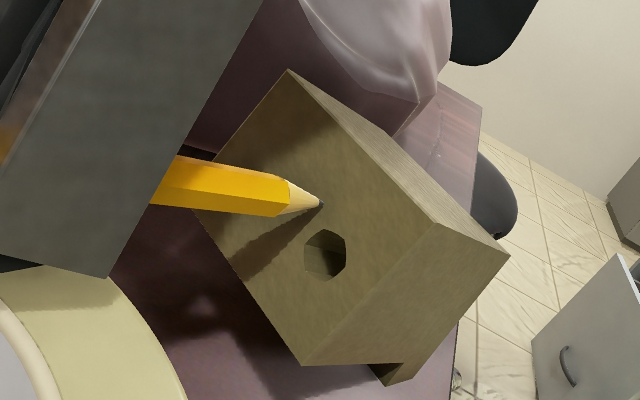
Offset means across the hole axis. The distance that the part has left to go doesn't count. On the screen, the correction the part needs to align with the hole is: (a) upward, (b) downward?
(b) downward

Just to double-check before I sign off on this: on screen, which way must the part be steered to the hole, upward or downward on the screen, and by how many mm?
Downward, 9.9 mm

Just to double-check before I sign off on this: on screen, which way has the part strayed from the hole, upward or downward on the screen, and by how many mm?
Upward, 9.9 mm

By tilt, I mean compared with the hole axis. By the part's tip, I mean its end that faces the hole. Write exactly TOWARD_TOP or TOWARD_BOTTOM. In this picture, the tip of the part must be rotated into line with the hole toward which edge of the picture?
TOWARD_BOTTOM

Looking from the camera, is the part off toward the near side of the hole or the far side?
Far side

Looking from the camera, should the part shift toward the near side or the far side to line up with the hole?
Near side
